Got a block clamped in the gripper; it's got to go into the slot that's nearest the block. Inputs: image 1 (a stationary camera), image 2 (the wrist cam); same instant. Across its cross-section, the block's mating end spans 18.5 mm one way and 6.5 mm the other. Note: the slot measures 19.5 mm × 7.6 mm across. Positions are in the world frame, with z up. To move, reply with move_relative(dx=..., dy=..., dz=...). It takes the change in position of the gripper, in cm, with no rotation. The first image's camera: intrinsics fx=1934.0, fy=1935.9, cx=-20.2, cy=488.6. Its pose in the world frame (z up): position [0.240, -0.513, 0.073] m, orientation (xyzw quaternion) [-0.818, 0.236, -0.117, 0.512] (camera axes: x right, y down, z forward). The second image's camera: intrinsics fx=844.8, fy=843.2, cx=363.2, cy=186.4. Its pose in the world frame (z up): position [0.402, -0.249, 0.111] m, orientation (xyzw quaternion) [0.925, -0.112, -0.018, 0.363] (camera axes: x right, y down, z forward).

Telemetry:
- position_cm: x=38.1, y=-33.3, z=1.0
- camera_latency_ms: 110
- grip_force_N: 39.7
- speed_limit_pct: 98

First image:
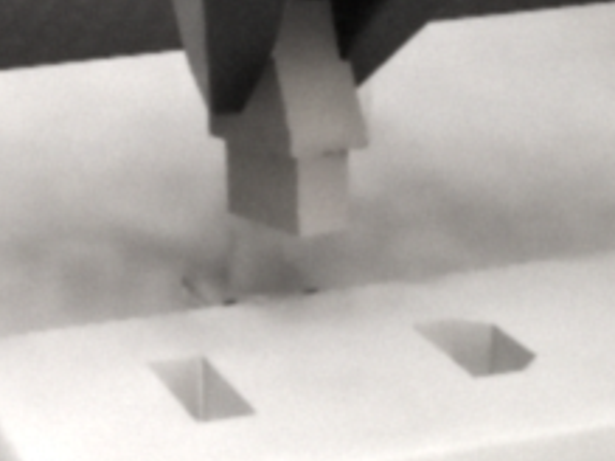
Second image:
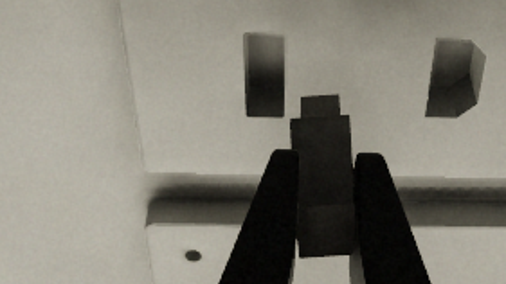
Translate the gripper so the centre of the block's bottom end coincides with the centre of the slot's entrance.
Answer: move_relative(dx=-1.1, dy=0.3, dz=-2.0)
